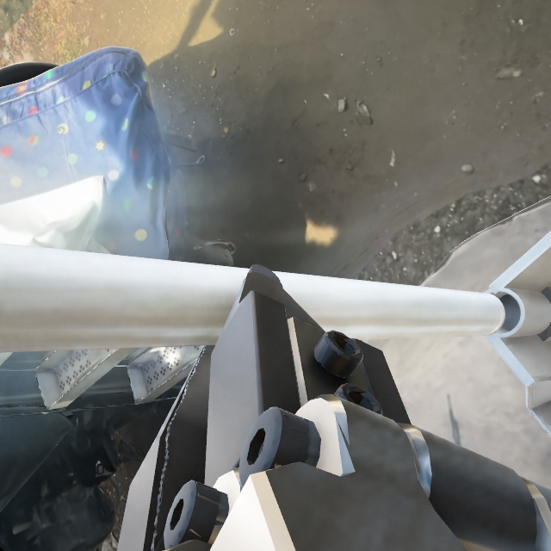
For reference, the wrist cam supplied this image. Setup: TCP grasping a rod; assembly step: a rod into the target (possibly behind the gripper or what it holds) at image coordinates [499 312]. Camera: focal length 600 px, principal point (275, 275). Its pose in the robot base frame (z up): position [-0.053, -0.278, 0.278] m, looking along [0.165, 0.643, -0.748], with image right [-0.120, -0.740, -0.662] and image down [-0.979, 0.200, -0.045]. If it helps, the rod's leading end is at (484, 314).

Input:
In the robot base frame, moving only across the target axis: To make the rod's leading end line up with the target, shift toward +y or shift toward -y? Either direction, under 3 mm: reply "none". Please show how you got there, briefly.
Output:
Move toward the bottom of the picture ≈ -0.5 mm, along [-0.99, 0.15, 0.00]
Move further from the camera ≈ 2.0 mm, along [0.15, 0.99, 0.00]
y: -0.5 × 0.15 + 2.0 × 0.99 = 1.9 mm
=> none
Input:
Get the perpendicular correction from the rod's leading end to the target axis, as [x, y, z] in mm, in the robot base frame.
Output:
[0.8, 1.9, 0.0]
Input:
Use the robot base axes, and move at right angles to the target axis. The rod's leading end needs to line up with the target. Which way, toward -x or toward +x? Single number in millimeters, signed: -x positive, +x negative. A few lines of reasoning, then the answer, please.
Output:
Move toward the bottom of the picture ≈ -0.5 mm, along [-0.99, 0.15, 0.00]
Move further from the camera ≈ 2.0 mm, along [0.15, 0.99, 0.00]
x: -0.5 × -0.99 + 2.0 × 0.15 = 0.8 mm
=> -0.8
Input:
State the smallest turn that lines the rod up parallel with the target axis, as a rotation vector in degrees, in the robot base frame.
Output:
[-1, -1, 0]
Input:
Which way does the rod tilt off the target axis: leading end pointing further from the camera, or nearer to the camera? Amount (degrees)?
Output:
1° further
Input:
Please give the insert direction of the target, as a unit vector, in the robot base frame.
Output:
[0.00, 0.00, -1.00]
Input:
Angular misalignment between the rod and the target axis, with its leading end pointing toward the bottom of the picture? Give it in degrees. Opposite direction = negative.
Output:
+1
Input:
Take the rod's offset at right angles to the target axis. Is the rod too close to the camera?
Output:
Yes.
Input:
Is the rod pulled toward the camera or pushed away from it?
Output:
pulled
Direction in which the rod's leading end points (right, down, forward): [0.65, 0.06, 0.75]
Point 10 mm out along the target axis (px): (487, 312)
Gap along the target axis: 18.2 mm
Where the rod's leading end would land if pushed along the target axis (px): (504, 314)
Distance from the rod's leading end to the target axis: 2.1 mm
